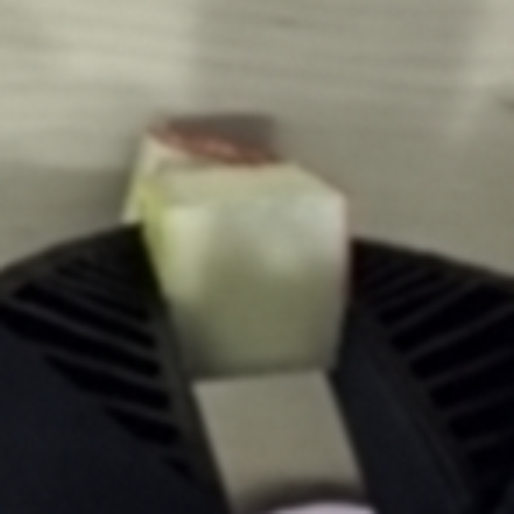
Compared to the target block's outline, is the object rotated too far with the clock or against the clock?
against
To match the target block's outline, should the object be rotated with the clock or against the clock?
with
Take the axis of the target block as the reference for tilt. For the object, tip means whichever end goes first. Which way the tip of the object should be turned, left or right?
It should be turned to the right.
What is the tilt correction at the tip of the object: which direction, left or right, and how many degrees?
Right, 2.8°
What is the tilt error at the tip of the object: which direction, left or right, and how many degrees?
Left, 2.8°
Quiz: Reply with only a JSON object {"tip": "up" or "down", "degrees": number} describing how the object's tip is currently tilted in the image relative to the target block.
{"tip": "up", "degrees": 2.2}
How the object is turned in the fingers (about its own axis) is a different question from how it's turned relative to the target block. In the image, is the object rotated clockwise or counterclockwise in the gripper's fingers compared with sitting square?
counterclockwise
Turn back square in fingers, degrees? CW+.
+5.4°
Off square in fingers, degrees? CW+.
-5.4°
